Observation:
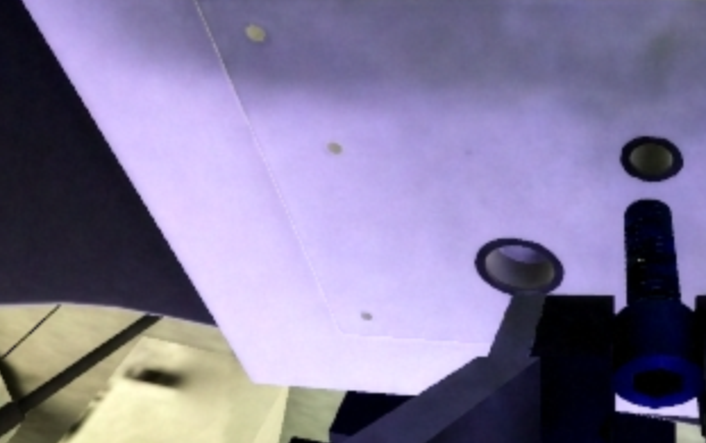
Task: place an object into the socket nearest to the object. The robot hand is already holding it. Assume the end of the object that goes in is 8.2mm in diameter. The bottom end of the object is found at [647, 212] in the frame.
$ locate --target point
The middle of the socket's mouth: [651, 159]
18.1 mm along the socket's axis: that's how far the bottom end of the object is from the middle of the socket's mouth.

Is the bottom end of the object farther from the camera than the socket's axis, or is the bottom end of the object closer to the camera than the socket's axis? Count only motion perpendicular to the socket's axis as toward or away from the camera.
closer
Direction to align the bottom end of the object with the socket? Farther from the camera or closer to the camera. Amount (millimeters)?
farther, 5.3 mm
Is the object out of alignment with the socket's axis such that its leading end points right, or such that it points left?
left
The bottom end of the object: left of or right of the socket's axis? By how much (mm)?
left, 0.3 mm
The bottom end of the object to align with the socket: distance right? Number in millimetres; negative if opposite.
0.3
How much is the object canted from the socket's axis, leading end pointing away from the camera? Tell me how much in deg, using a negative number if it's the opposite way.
0
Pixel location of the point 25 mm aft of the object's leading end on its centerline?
[656, 359]
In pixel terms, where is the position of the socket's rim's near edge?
[651, 143]
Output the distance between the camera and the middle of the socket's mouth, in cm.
12.4 cm
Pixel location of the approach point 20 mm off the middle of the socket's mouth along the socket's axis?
[648, 242]
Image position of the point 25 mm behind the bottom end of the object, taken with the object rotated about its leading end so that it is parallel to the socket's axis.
[641, 359]
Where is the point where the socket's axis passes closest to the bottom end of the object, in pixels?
[648, 233]
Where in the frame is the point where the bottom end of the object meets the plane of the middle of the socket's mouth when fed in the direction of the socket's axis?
[650, 140]
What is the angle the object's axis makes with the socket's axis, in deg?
5 degrees
